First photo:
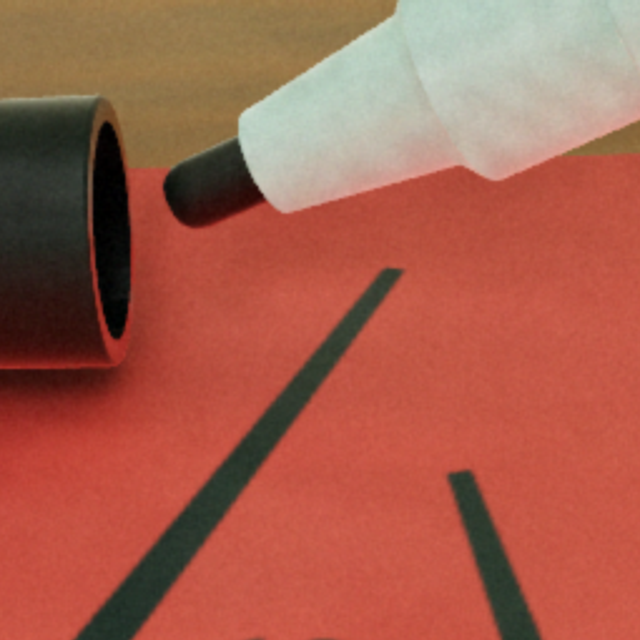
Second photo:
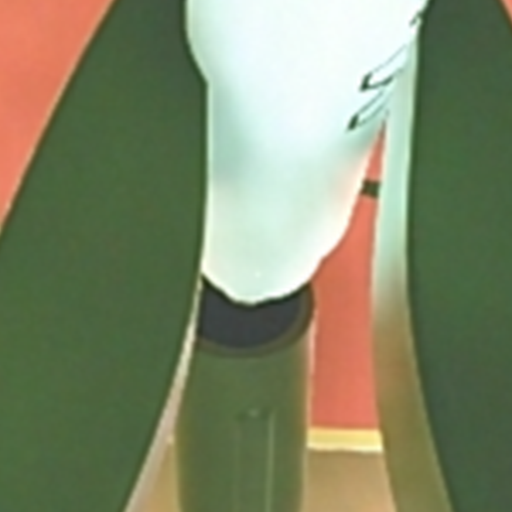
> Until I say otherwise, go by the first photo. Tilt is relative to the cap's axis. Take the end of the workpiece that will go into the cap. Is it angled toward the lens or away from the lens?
Away from the lens
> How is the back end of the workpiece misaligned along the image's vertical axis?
Tilted up
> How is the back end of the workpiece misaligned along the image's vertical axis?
Tilted up
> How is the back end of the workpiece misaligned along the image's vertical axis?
Tilted up
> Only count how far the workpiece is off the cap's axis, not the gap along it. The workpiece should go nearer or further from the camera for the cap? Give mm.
Further, 1.3 mm.
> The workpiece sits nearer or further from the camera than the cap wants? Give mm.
Nearer, 1.3 mm.
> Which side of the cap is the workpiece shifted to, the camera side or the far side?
The camera side, 1.3 mm.
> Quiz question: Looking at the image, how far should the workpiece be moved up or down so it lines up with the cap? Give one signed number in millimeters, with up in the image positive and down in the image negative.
-1.4 mm
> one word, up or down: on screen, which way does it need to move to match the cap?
down
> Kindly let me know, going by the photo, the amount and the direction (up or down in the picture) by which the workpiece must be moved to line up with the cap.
Down, 1.4 mm
